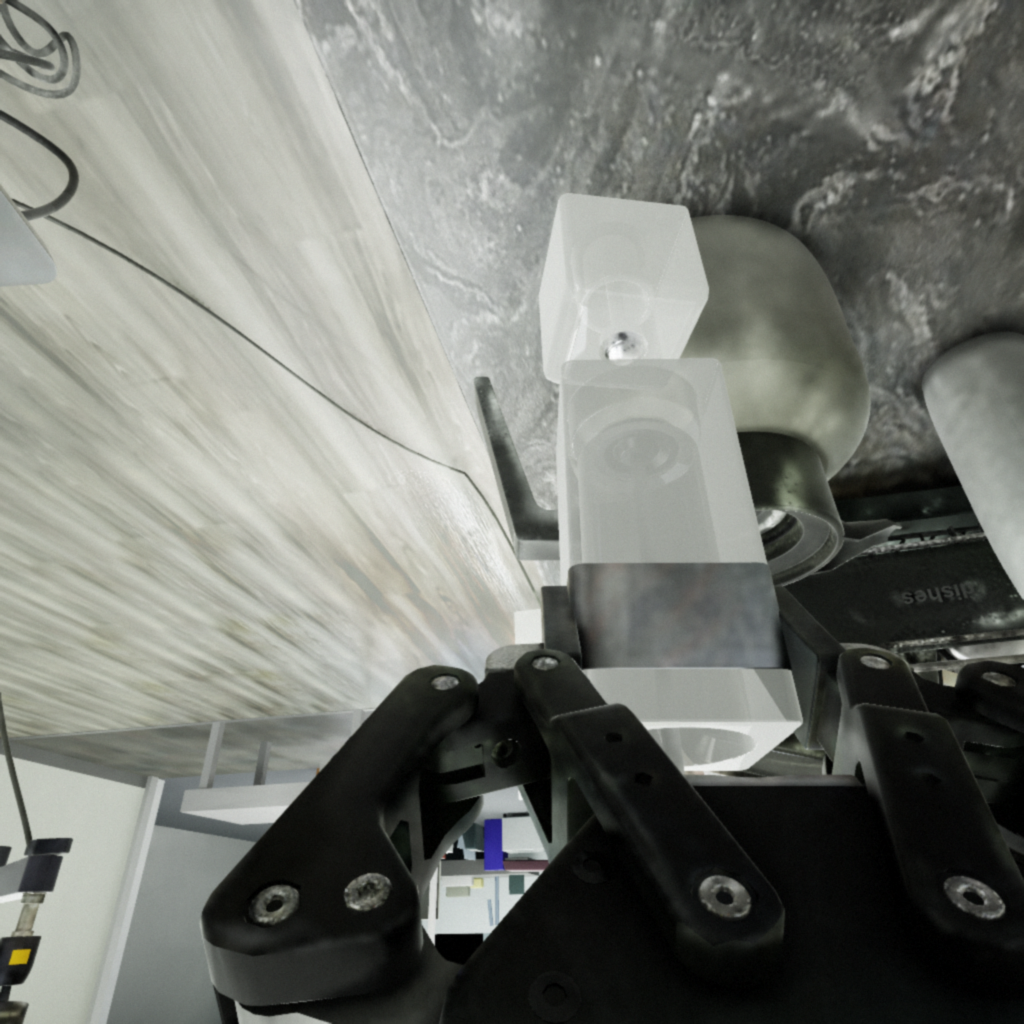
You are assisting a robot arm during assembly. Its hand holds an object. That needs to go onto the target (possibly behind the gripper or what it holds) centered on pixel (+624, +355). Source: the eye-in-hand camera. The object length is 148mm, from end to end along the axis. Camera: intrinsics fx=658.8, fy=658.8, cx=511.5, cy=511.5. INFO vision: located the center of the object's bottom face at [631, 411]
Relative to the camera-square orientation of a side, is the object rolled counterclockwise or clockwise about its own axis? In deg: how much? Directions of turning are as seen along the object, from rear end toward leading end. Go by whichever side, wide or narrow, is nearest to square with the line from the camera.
clockwise, 12 degrees

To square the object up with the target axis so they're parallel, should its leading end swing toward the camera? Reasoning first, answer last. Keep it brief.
If it were straight, the object would be seen about 51° from end-on
It's seen about 49° from end-on
Its rear end leans 51 - 49 = 2° toward the camera, so its leading end points away from the camera
Answer: yes

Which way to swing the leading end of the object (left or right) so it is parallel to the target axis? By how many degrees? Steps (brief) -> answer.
Leading end at [631, 411]
50 mm back along its center line: [647, 546]
If it were straight, that would be at [651, 548]
The difference has a component of 3.8 px left
At about 3.64 px/mm, that's 3.8 / 3.64 = 1.0 mm
Its rear end leans asin(1.0 / 50) = 1° that way, so its leading end points right
Answer: left, 1 degree

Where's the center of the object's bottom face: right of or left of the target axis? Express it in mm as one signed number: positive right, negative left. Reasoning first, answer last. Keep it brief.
Leading end at [631, 411], target at [624, 355]
Gap along the axis ≈ 22.3 mm
Pushed straight on, it lands at [623, 361]
Its miss has a component of 1.2 px left
Scale that way ≈ 3.03 px/mm
Offset = 1.2 / 3.03 = 0.4 mm
Answer: -0.4
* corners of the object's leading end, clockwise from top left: [560, 358], [722, 356], [690, 456], [555, 457]
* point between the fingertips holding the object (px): [658, 615]
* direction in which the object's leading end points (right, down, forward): [0.01, -0.84, 0.55]
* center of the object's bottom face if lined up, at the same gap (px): [631, 406]
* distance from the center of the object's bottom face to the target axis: 2.4 mm
